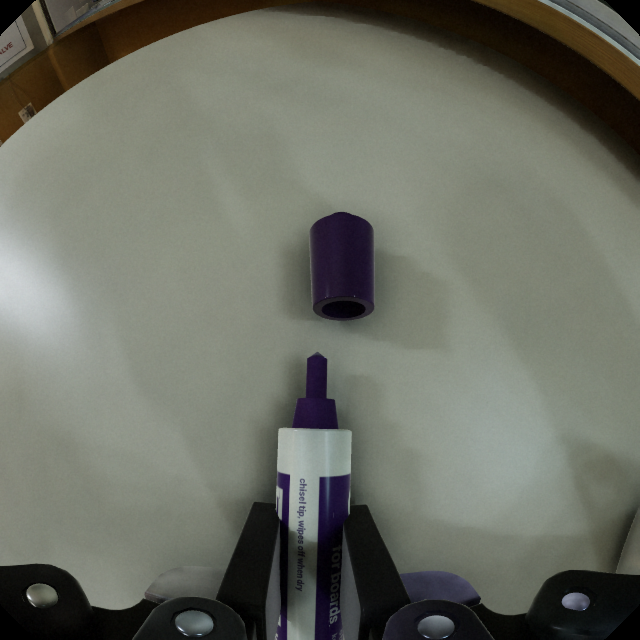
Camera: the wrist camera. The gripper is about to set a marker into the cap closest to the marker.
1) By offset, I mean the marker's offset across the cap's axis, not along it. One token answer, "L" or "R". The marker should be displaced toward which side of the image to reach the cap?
R
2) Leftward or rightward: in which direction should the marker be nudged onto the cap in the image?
Rightward
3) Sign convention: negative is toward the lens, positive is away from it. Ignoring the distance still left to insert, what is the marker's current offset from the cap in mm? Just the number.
1.5
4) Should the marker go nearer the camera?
Yes
